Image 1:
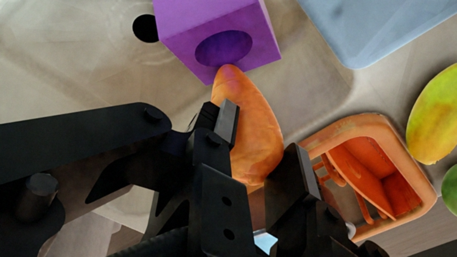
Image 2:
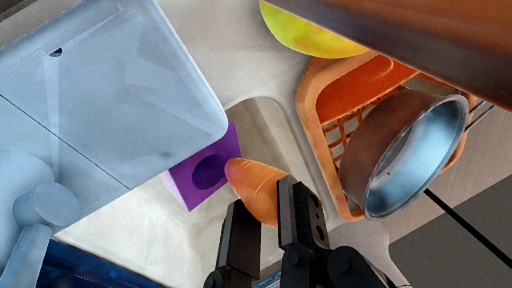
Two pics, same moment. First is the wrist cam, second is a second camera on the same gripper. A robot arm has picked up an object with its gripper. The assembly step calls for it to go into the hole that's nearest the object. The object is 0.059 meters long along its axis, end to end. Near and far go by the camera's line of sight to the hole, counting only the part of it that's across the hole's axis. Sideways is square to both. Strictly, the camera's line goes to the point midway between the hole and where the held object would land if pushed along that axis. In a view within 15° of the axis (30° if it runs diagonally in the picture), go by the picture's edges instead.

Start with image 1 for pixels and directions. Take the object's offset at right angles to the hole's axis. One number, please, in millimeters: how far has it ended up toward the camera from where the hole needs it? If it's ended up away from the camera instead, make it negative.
-13.9 mm

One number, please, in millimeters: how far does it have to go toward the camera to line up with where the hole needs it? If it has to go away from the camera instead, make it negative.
+13.9 mm

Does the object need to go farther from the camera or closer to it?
Closer to the camera, by 13.9 mm.
